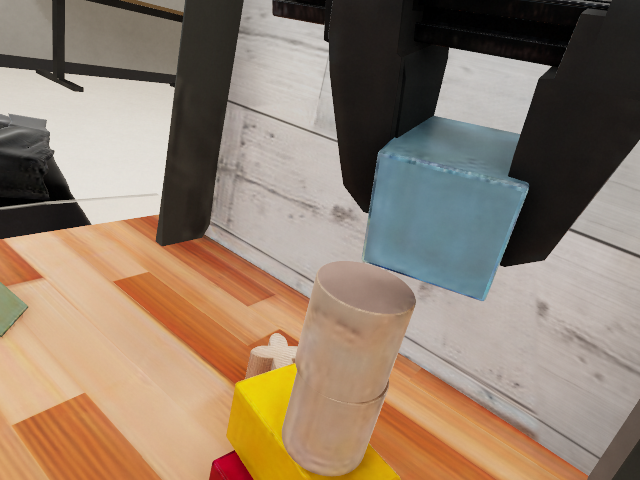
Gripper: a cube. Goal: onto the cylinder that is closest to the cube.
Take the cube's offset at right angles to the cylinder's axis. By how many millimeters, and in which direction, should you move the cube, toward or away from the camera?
4.5 mm away from the camera

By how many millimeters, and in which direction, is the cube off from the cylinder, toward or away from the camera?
4.5 mm toward the camera

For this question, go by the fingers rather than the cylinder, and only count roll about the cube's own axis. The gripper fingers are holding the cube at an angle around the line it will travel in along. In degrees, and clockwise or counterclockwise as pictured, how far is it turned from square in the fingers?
7.7 degrees, counterclockwise

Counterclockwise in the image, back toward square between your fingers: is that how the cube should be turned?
No

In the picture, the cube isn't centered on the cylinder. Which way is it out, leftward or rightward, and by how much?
Rightward, 14.2 mm

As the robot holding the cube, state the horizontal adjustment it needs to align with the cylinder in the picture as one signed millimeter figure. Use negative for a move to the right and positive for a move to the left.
+14.2 mm

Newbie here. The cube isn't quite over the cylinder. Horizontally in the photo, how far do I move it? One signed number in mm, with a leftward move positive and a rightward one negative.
+14.2 mm

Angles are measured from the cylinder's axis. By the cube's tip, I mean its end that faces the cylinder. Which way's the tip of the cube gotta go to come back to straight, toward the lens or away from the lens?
Toward

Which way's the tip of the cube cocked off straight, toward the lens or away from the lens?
Away

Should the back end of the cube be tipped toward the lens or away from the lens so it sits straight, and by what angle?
Away from the lens, 13.1°

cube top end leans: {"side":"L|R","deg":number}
{"side":"L","deg":5.1}
